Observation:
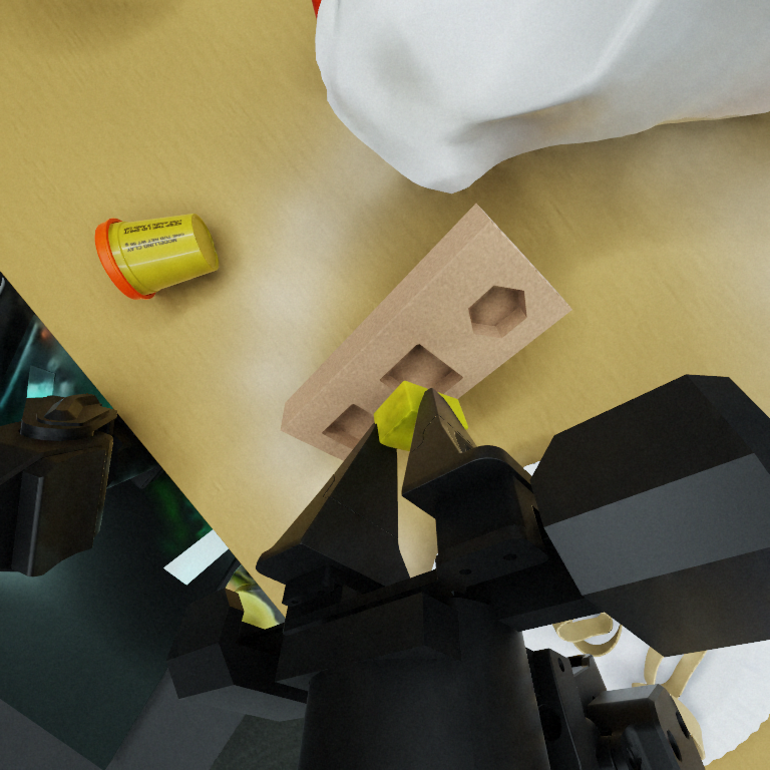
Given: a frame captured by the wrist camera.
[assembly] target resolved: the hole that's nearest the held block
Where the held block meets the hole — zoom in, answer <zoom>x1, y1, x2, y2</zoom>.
<zoom>320, 310, 500, 490</zoom>
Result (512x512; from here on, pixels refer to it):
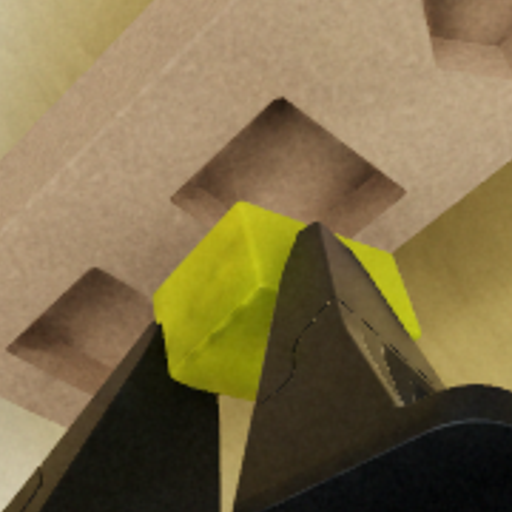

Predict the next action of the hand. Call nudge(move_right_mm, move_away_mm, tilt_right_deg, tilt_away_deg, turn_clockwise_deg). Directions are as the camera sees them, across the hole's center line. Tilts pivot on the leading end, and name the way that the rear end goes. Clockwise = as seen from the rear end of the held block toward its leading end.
nudge(5.7, 0.3, 0, -9, 10)

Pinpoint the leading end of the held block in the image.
[270, 272]

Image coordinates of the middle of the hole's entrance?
[288, 195]

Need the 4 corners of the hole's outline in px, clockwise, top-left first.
[165, 199], [279, 94], [409, 191], [296, 283]

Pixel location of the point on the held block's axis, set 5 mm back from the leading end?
[275, 296]

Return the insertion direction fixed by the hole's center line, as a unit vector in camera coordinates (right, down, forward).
[-0.07, -0.65, 0.76]

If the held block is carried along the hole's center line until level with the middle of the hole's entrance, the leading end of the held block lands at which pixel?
[256, 200]

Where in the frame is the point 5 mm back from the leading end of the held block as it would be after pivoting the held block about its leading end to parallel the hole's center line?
[274, 293]

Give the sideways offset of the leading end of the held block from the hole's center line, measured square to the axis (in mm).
5.8
